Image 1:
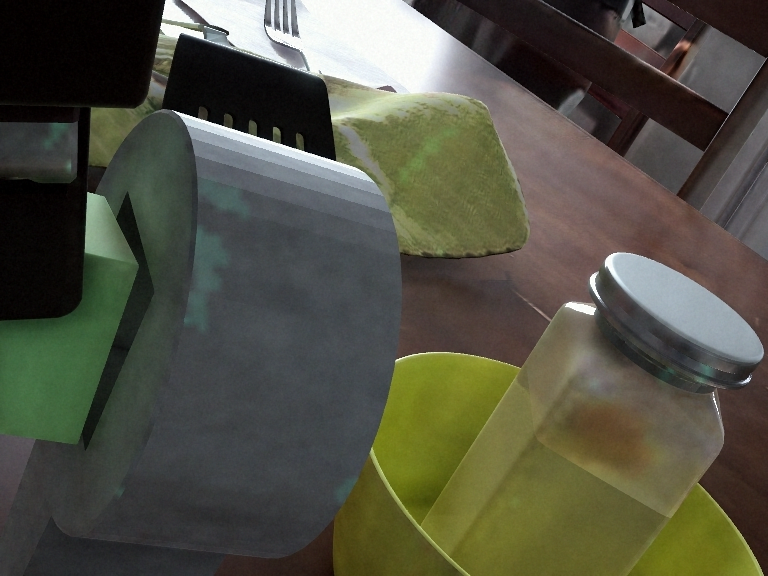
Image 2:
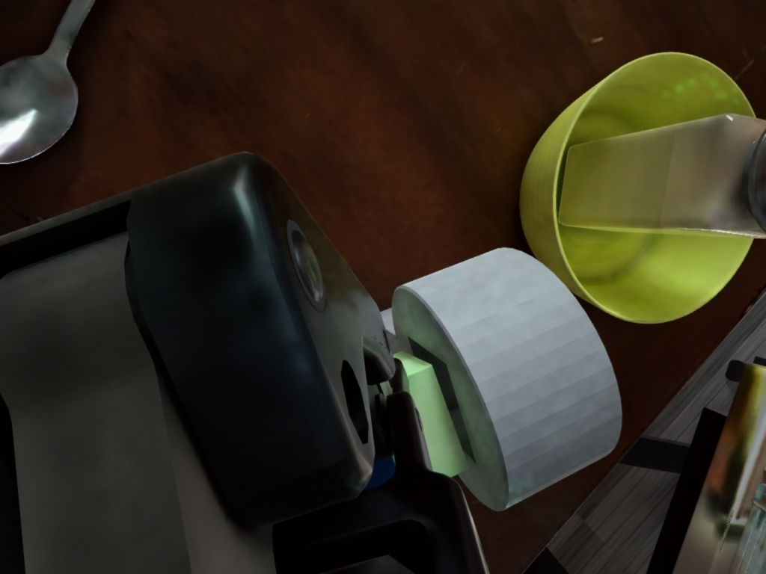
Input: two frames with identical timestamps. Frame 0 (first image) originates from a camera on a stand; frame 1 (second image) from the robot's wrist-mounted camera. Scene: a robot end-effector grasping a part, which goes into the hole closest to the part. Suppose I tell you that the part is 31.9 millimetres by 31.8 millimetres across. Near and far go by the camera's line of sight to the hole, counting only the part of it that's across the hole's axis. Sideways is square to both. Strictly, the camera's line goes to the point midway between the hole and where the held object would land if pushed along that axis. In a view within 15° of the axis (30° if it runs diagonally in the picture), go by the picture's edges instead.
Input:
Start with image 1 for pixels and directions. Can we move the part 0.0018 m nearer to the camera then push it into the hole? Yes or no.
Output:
No. That move goes the wrong way. Roll the part 10° clockwise, as seen from its rear end. Shift the part 0.0018 m further from the camera. Then slide it straight in.
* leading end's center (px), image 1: (91, 314)
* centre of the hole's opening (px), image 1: (107, 316)
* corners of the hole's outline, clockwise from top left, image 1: (127, 189), (154, 291), (85, 452), (68, 337)
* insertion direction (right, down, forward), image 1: [0.85, 0.22, 0.48]
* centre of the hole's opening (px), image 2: (439, 394)
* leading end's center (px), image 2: (432, 403)
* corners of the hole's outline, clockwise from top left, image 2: (407, 335), (446, 364), (476, 464), (433, 417)
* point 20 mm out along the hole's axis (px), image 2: (380, 420)
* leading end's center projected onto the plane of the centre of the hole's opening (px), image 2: (441, 399)
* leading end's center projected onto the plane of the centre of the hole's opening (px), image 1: (109, 318)
